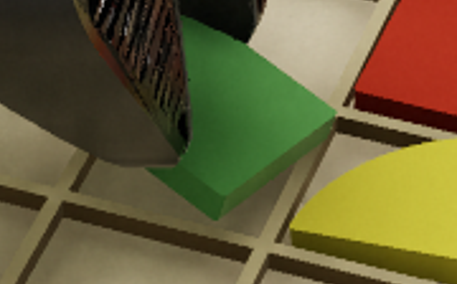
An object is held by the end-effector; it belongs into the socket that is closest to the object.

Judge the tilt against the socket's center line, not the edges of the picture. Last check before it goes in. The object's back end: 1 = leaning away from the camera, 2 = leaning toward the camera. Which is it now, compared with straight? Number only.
2

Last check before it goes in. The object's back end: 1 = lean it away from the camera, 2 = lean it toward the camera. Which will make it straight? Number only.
1

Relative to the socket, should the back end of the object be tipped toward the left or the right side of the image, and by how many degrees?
Toward the left side, 13 degrees

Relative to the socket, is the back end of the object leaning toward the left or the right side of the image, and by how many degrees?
Toward the right side, 13 degrees

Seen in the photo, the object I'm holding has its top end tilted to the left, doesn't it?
No

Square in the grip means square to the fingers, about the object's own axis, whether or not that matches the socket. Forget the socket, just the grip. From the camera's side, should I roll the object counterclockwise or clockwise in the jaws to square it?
counterclockwise

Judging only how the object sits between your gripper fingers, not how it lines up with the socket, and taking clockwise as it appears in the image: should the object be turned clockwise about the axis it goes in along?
No

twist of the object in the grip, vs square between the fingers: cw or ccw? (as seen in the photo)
cw

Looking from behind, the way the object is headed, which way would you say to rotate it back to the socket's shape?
Counterclockwise.
